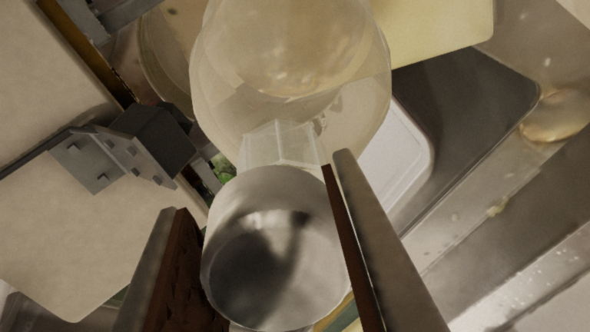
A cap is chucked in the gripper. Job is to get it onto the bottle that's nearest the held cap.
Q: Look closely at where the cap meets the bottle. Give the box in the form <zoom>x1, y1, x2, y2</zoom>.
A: <zoom>130, 62, 400, 332</zoom>
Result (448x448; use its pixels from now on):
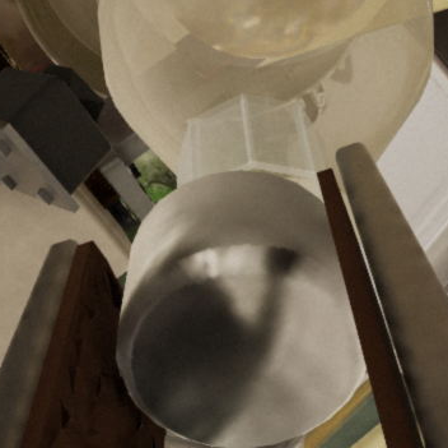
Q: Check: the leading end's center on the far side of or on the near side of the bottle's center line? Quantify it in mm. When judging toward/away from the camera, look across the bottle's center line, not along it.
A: near side, 2.8 mm
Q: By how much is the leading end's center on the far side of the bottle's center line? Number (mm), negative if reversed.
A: -2.8
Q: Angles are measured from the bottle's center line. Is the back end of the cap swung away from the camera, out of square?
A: No
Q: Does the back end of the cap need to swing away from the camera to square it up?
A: Yes
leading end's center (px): [239, 268]
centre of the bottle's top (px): [259, 223]
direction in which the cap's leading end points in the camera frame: [-0.07, -0.45, 0.89]
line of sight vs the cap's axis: 33 deg
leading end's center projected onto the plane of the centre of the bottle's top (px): [234, 212]
